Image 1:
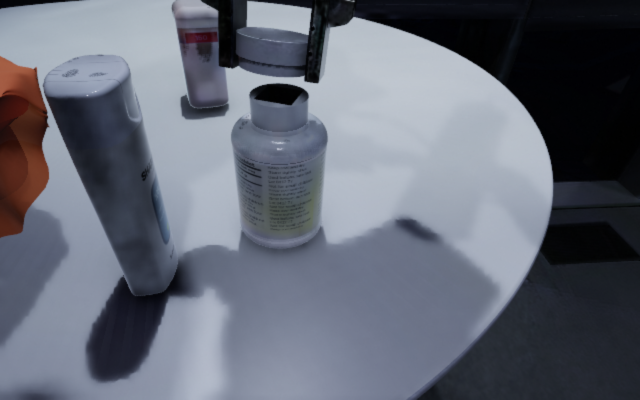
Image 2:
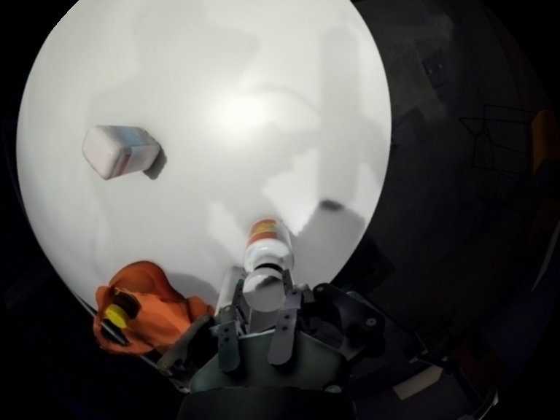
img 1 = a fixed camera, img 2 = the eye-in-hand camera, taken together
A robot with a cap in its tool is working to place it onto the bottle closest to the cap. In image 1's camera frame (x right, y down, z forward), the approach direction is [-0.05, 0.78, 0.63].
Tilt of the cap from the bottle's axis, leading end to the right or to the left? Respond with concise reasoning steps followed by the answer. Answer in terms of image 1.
Leading end at (274, 68)
10 mm back along its center line: (275, 47)
If it were straight, that would be at (273, 48)
The difference has a component of 1.7 px to the right
At about 1.98 px/mm, that's 1.7 / 1.98 = 0.9 mm
Its back end leans asin(0.9 / 10) = 5° that way, so its leading end points to the left
So: Left
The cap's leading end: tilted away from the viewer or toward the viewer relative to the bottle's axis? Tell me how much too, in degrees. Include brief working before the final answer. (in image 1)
Leading end at (274, 68)
10 mm back along its center line: (275, 47)
If it were straight, that would be at (273, 48)
The difference has a component of 0.7 px away from the viewer
At about 0.61 px/mm, that's 0.7 / 0.61 = 1.1 mm
Its back end leans asin(1.1 / 10) = 6° that way, so its leading end points toward the viewer
So: 6 deg toward
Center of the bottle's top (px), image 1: (279, 94)
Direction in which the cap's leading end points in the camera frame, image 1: [-0.13, 0.85, 0.52]
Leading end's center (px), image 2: (265, 284)
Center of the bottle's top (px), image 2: (268, 276)
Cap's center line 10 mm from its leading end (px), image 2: (265, 290)
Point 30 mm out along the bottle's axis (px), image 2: (268, 296)
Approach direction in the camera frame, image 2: [-0.05, -0.32, 0.95]
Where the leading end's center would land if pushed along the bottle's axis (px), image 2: (265, 276)
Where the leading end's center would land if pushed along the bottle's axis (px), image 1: (274, 93)
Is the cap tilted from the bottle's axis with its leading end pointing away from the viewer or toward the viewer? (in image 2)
Away
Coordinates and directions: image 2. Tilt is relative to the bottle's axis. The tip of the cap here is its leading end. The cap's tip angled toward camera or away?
away
